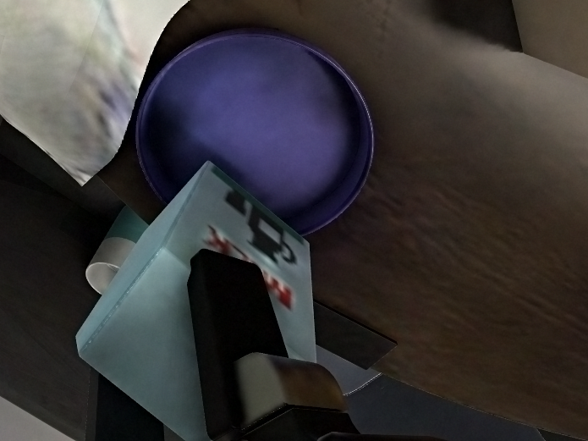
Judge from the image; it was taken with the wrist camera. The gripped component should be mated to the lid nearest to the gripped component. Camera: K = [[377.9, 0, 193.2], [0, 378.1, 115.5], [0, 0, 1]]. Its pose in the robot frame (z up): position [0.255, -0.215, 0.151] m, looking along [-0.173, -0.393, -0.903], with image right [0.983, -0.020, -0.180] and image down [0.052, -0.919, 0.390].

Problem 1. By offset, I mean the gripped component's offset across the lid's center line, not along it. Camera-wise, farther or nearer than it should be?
Farther
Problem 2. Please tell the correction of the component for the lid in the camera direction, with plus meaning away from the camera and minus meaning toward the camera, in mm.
-34.2 mm
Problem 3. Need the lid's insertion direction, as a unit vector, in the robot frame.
[0.00, 0.00, -1.00]
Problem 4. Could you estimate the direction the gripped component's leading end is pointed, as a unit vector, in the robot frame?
[0.09, -0.08, -0.99]
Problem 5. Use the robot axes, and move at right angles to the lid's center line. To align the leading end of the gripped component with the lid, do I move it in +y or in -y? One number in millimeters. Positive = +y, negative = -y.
33.5
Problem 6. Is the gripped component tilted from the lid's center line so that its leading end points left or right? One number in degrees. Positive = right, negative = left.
6
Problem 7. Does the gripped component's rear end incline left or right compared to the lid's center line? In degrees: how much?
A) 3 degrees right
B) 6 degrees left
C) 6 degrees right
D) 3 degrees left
B
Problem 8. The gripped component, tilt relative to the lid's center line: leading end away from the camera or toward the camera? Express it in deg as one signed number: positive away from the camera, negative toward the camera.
4
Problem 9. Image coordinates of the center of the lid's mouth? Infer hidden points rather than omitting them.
(247, 150)
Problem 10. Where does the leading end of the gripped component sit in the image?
(221, 237)
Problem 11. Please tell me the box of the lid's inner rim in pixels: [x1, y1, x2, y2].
[138, 37, 369, 241]
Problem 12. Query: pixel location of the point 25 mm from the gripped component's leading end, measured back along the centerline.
(207, 280)
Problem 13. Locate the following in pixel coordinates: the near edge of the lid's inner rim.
(264, 37)
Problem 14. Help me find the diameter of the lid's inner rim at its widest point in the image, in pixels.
232 px
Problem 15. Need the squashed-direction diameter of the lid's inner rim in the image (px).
203 px
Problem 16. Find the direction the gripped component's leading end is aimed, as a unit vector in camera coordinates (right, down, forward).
[0.27, -0.31, 0.91]
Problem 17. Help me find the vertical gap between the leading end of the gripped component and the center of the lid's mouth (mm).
13.1 mm
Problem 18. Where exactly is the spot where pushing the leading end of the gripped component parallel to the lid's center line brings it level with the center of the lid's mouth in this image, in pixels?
(224, 217)
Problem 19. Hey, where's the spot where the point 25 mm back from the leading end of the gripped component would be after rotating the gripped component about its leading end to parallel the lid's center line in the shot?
(213, 286)
